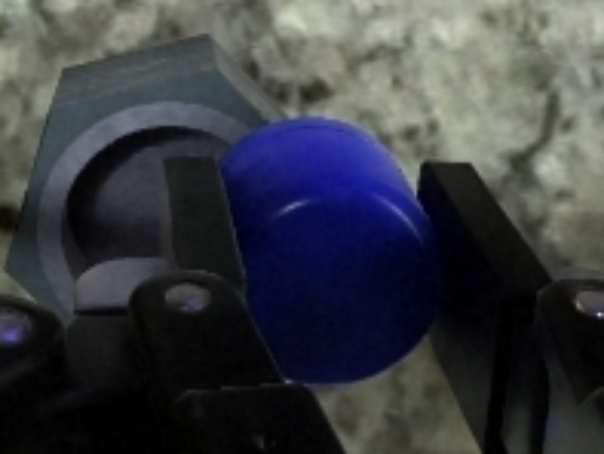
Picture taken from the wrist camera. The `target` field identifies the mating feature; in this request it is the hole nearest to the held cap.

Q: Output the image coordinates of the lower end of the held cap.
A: [304, 215]

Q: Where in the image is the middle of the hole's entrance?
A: [169, 231]

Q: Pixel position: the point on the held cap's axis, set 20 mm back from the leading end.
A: [329, 285]

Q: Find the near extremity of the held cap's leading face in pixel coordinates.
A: [283, 118]

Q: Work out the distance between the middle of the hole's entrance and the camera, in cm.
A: 18.0 cm

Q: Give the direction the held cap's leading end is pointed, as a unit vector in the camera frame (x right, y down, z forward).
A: [-0.02, -0.26, 0.97]

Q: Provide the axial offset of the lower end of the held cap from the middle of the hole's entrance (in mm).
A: 4 mm

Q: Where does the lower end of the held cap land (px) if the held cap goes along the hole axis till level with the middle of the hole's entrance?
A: [300, 207]

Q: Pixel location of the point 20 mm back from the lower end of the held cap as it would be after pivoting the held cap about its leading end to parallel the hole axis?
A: [324, 267]

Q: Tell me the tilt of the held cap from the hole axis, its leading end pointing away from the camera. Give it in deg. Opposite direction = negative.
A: -7

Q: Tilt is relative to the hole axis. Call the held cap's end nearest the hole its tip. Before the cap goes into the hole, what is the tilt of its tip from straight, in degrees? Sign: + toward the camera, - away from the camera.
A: +7°

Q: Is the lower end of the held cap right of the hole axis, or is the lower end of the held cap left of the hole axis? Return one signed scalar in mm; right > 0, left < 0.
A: 20

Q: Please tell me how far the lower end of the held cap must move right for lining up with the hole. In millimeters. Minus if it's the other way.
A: -20

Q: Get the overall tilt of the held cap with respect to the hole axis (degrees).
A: 7°
